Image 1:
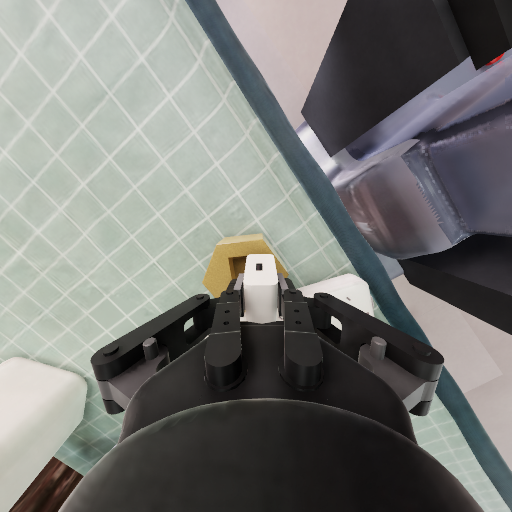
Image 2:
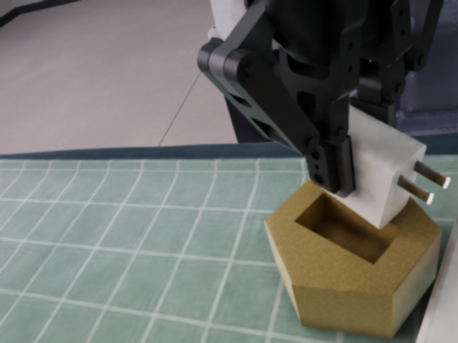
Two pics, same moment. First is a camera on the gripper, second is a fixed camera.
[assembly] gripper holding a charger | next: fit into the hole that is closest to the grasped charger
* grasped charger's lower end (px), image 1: (260, 275)
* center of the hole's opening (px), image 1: (244, 279)
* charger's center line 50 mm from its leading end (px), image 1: (261, 311)
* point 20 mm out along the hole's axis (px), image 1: (242, 287)
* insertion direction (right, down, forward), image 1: [0.03, -0.27, 0.96]
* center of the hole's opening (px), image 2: (345, 224)
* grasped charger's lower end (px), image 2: (355, 193)
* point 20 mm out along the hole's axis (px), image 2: (343, 199)
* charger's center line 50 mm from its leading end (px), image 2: (366, 130)
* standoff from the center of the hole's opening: 6.5 mm
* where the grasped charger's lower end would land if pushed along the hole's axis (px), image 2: (355, 201)
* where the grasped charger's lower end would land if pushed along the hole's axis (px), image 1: (260, 273)
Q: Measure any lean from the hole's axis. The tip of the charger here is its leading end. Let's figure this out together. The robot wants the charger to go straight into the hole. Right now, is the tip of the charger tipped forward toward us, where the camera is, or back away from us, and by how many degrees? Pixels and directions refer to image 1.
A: Forward toward us, 11 degrees.
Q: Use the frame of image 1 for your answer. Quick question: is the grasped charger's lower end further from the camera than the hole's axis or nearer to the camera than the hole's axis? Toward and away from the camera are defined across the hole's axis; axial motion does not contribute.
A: nearer
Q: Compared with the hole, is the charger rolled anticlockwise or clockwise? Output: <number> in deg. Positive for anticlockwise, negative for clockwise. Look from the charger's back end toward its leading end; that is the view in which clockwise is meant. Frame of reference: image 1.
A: -5
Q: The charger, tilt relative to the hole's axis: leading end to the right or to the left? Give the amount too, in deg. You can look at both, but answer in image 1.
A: left, 2°
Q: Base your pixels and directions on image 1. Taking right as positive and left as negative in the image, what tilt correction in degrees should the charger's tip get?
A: 2°
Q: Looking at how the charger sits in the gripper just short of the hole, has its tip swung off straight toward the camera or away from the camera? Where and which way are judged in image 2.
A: Its tip has swung 7° away from the camera.
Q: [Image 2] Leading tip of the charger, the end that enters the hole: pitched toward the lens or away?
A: Away
